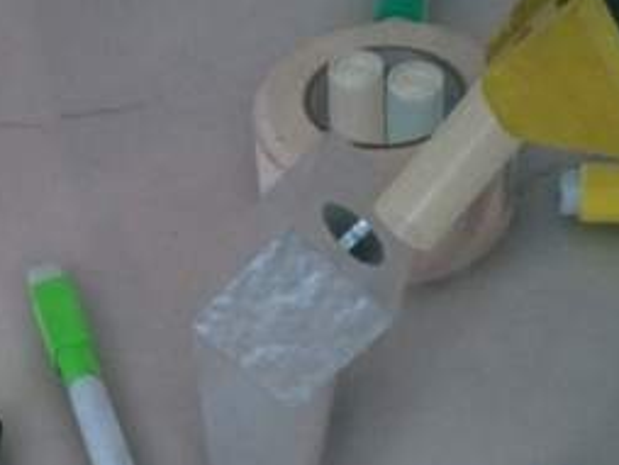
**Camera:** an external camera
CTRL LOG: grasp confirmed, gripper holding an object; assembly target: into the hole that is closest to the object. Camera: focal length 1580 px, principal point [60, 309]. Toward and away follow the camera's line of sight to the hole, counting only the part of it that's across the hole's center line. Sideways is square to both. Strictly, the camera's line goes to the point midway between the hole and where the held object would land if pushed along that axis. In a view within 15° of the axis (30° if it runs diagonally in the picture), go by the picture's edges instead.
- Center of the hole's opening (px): [353, 234]
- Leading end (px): [403, 227]
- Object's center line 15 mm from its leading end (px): [448, 173]
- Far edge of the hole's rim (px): [365, 223]
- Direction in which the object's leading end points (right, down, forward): [-0.52, 0.72, 0.46]
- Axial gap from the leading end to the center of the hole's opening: 7.7 mm
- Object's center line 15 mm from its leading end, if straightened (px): [453, 180]
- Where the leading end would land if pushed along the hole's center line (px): [378, 250]
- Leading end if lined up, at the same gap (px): [378, 210]

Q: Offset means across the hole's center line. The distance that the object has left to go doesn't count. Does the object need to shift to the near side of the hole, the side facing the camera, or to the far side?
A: near

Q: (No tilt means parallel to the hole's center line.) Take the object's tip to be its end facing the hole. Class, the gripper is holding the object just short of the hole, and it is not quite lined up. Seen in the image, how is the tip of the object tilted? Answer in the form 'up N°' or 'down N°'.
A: down 7°

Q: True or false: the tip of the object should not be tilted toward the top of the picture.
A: False

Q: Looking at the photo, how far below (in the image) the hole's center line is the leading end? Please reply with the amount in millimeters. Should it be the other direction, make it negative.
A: 6.0

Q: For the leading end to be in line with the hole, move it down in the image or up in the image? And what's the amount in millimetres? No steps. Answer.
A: 6.0 mm up

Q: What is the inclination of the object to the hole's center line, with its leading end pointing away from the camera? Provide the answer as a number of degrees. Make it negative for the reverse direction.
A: -5
